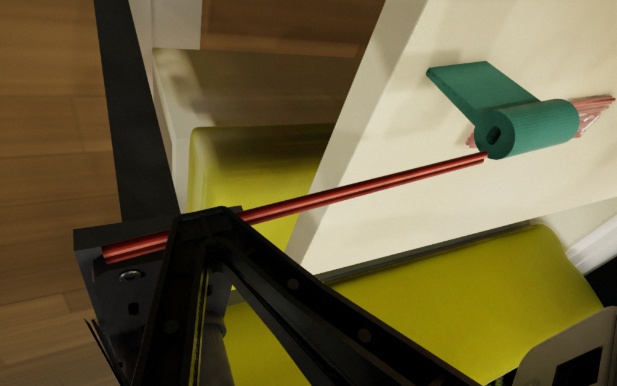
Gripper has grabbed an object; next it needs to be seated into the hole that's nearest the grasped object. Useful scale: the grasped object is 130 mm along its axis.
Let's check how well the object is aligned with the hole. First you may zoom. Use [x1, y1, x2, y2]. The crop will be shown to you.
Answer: [390, 90, 530, 230]
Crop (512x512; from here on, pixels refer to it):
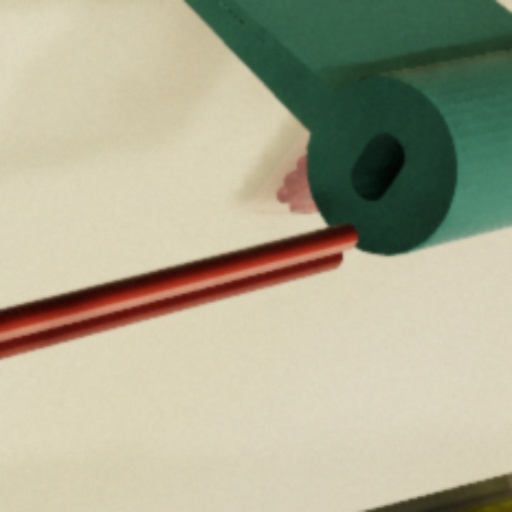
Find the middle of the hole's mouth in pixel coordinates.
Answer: (377, 167)
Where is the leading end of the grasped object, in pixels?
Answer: (338, 246)
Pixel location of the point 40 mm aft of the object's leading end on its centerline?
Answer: (44, 322)
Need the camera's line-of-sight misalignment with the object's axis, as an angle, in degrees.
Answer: 39 deg
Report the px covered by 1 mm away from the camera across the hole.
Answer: 7.7
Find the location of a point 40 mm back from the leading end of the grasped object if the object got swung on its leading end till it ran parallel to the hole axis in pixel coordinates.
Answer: (24, 323)
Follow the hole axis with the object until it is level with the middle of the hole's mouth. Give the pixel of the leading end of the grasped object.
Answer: (409, 229)
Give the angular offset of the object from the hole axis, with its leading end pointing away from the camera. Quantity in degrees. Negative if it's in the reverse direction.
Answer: 4
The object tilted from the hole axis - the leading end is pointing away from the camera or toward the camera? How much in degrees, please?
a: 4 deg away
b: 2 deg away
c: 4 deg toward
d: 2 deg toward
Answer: a
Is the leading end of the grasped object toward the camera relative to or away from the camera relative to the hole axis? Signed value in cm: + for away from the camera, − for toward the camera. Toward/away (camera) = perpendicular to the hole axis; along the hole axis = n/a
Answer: -0.23
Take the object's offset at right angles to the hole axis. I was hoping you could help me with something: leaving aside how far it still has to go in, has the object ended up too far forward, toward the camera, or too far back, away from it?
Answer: forward
